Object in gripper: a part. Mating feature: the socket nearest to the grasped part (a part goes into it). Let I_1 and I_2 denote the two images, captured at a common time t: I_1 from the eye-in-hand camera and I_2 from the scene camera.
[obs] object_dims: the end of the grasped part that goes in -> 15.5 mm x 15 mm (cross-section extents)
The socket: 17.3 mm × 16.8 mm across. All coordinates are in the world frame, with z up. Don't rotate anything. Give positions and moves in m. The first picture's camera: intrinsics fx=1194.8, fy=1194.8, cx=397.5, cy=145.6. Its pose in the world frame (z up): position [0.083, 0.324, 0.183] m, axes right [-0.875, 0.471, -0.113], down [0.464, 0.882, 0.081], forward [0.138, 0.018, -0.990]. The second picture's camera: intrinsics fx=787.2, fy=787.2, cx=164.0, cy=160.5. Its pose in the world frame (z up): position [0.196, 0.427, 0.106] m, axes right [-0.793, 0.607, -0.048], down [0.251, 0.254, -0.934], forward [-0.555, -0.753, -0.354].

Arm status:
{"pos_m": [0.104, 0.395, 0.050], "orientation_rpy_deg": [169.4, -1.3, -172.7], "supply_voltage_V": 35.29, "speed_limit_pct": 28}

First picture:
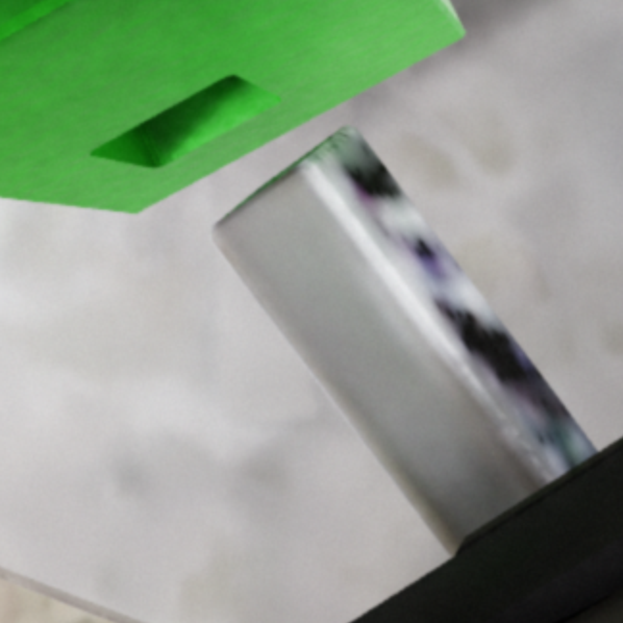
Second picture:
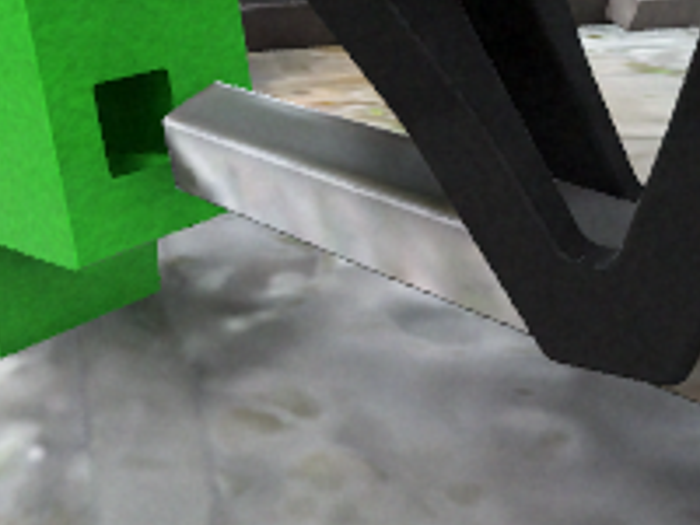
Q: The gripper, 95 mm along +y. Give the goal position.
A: [0.104, 0.490, 0.050]
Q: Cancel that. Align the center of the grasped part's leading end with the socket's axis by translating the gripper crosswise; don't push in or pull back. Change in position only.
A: [0.005, -0.001, 0.003]
